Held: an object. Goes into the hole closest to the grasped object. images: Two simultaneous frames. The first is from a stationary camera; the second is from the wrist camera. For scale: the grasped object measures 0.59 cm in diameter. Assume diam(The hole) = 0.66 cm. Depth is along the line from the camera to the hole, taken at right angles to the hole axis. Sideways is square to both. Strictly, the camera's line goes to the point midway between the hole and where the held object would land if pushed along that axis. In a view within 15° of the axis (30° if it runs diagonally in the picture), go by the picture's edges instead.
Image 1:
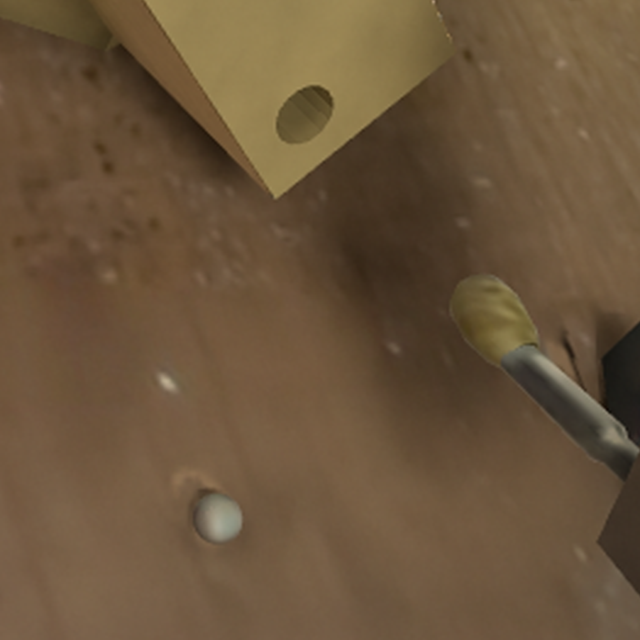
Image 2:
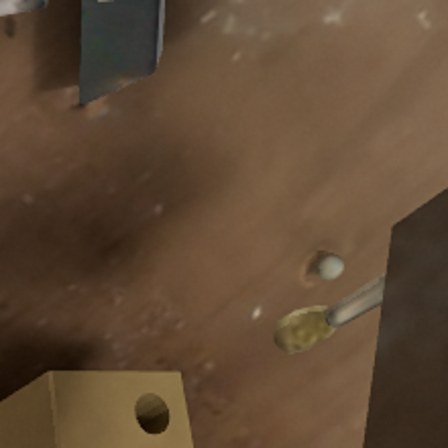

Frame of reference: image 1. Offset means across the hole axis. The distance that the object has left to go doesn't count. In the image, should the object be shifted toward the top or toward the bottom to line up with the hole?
Toward the top
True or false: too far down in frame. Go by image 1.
True
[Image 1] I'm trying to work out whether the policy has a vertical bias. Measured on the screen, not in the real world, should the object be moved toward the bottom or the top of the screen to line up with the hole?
Top
